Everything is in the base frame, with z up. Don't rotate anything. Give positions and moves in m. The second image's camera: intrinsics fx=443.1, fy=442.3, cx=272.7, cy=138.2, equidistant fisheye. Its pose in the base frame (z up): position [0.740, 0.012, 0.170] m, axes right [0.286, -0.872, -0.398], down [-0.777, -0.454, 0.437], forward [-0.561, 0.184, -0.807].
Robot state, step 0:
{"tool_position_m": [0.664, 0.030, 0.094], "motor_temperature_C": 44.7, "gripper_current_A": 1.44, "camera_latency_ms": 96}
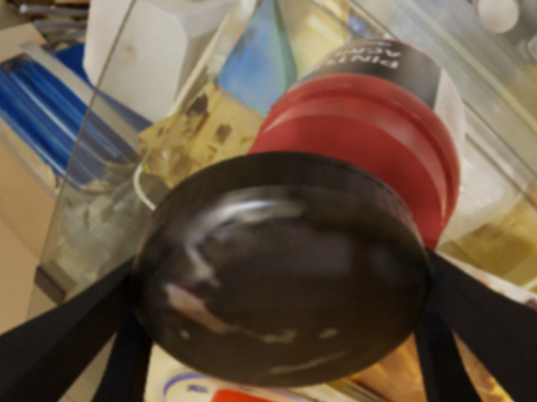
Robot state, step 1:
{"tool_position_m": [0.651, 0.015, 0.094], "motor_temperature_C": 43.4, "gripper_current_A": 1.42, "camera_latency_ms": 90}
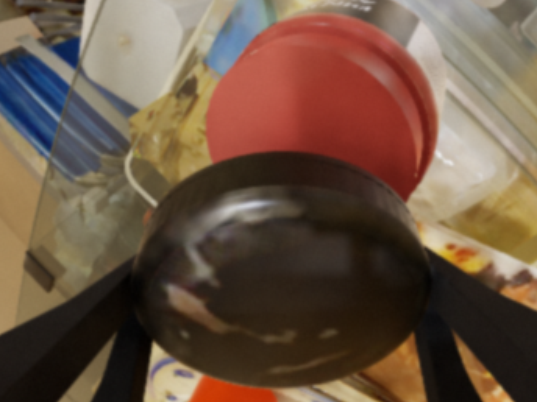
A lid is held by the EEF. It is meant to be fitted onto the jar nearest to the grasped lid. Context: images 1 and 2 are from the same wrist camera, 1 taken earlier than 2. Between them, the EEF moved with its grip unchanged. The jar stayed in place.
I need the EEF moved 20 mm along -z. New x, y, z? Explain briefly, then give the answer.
Now at [0.651, 0.015, 0.094]
Move by [0.000, 0.000, -0.020]
x: 0.651 + 0.000 = 0.651
y: 0.015 + 0.000 = 0.015
z: 0.094 - 0.020 = 0.074
Answer: [0.651, 0.015, 0.074]
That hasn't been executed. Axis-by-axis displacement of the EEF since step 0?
[-0.013, -0.015, 0.000]
